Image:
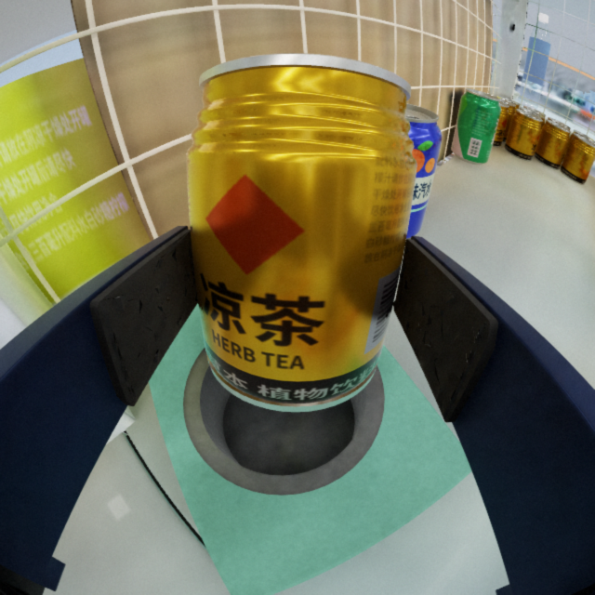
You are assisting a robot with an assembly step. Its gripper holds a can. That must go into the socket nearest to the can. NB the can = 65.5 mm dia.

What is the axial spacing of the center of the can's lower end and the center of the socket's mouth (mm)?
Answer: 17.2
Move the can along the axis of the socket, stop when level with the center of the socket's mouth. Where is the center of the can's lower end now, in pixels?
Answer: (295, 366)
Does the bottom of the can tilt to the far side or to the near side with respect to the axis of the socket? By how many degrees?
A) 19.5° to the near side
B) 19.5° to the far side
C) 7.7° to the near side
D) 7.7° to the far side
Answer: A
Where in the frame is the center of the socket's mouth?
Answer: (281, 391)
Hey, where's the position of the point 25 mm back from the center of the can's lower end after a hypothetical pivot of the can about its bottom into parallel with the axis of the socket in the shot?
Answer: (288, 304)
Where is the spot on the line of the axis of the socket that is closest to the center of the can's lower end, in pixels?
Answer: (277, 373)
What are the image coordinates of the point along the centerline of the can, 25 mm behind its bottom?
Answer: (295, 287)
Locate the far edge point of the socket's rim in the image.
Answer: (271, 323)
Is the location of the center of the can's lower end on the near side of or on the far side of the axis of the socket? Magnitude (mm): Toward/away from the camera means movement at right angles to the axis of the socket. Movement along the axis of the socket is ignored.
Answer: 10.5 mm to the far side
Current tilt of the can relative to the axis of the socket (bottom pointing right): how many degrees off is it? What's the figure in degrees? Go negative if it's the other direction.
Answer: -7.9
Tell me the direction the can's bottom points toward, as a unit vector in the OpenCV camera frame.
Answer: [-0.04, 0.87, 0.49]
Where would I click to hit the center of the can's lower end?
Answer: (293, 346)
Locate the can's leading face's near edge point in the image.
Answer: (311, 411)
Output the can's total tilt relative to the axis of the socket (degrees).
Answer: 21.0
